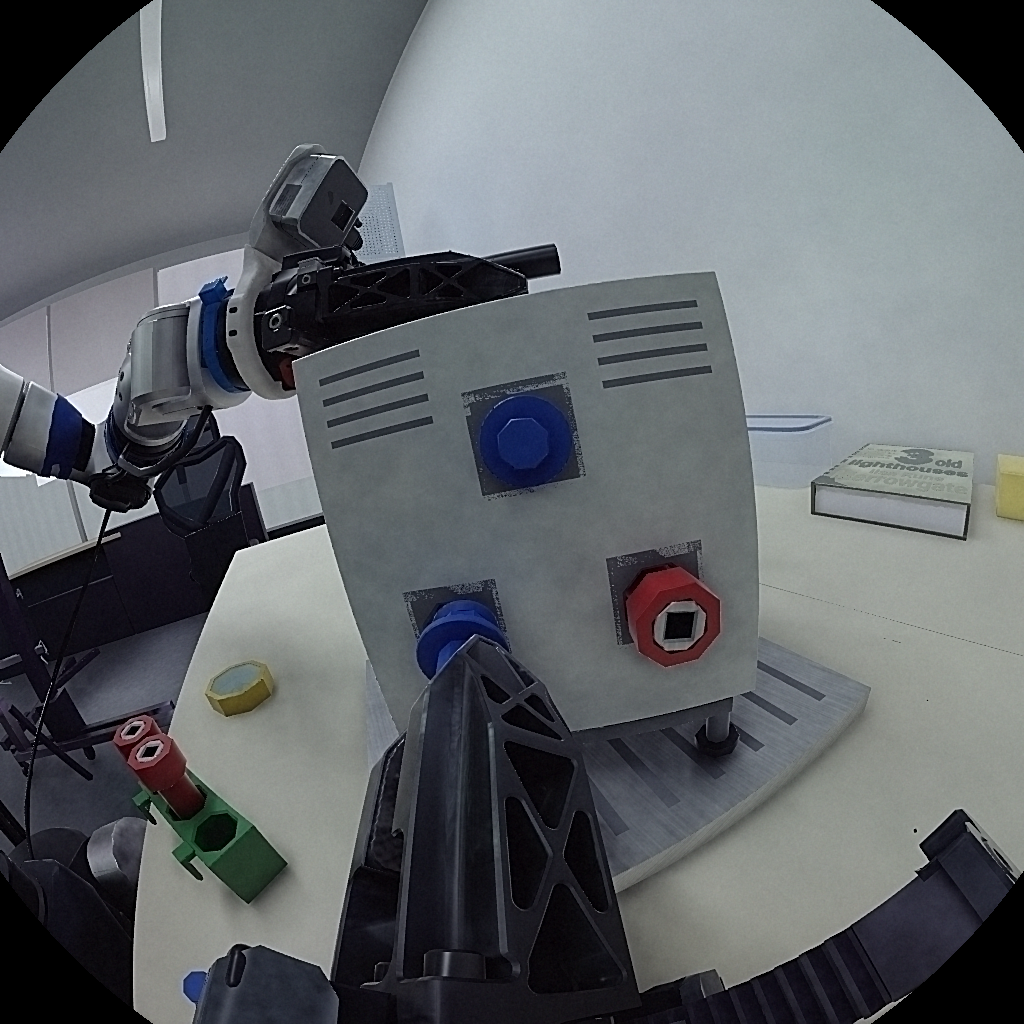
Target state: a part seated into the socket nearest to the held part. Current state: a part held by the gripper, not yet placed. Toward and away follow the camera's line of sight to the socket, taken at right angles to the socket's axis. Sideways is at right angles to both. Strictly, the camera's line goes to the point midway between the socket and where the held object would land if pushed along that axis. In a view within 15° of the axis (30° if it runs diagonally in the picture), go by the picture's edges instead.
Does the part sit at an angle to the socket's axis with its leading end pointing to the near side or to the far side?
near side
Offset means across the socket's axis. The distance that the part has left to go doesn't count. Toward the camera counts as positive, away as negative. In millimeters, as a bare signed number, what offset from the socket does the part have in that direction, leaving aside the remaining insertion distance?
5.1
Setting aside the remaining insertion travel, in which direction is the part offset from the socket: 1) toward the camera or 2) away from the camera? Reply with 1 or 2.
1
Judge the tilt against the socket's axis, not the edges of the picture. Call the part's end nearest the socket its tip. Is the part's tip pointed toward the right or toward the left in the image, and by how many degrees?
Toward the left, 8.2°
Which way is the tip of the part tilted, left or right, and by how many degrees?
Left, 8.2 degrees
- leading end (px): [465, 624]
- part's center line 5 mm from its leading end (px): [464, 634]
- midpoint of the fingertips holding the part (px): [468, 670]
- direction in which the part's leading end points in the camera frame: [-0.05, -0.31, 0.95]
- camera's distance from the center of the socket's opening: 12.5 cm
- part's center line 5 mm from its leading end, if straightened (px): [462, 633]
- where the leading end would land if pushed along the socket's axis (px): [467, 619]
